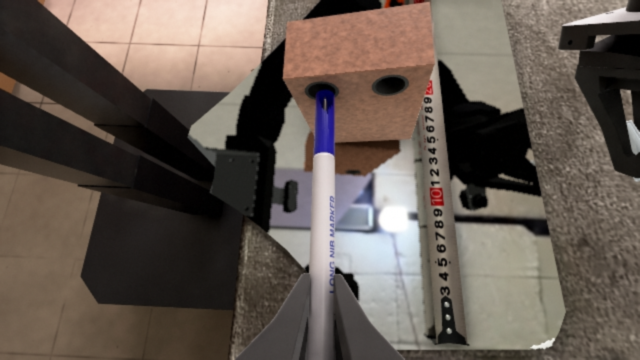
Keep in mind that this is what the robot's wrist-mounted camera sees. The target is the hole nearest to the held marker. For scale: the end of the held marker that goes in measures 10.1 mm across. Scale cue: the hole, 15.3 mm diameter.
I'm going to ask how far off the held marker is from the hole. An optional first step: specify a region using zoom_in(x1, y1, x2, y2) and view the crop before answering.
zoom_in(260, 60, 370, 170)
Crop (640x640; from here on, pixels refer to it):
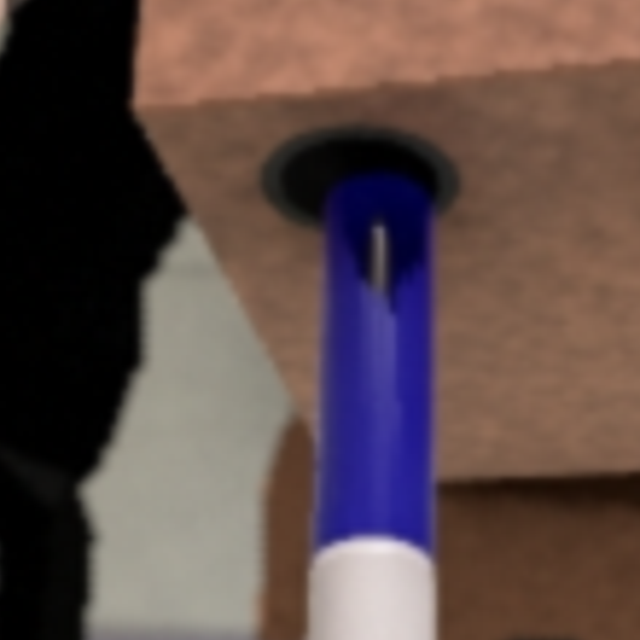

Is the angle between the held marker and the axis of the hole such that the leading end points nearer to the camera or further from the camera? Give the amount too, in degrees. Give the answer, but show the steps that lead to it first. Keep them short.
If it were straight, the held marker would be seen about 59° from end-on
It's seen about 48° from end-on
Its rear end leans 59 - 48 = 11° nearer to the camera, so its leading end points further from the camera
=> 11° further
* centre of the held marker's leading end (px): (378, 209)
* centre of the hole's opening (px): (359, 184)
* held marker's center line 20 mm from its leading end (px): (375, 385)
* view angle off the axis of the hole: 58°
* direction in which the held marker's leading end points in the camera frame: [0.02, -0.91, 0.42]
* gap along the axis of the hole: 3.9 mm
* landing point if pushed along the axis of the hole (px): (380, 172)
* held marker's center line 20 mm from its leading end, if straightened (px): (372, 407)
